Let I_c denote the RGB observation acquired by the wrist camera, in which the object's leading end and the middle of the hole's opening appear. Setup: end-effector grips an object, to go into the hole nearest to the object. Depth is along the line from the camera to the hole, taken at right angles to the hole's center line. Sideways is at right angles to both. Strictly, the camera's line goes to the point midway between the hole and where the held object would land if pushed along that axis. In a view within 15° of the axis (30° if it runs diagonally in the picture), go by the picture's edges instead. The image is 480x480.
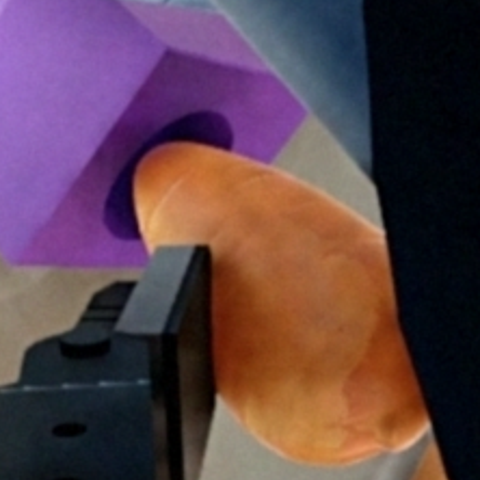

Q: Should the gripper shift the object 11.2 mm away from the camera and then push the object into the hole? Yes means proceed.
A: No. Swing the object's back end 8 degrees away from the camera, pivoting on its leading end. Then make that move, and push it straight in.
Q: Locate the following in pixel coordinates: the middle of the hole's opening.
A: [170, 177]
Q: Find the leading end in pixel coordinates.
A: [155, 157]
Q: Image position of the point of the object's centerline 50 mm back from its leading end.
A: [368, 383]
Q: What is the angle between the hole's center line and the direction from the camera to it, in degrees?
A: 62 degrees
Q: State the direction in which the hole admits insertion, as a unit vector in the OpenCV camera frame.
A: [-0.59, -0.64, 0.49]
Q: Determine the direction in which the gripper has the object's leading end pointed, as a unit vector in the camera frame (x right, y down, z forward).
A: [-0.53, -0.59, 0.61]
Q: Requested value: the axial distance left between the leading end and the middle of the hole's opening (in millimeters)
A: 1.7 mm
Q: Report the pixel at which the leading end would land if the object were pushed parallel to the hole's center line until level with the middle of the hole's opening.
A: [148, 150]
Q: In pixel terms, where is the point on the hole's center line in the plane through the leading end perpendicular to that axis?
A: [177, 184]
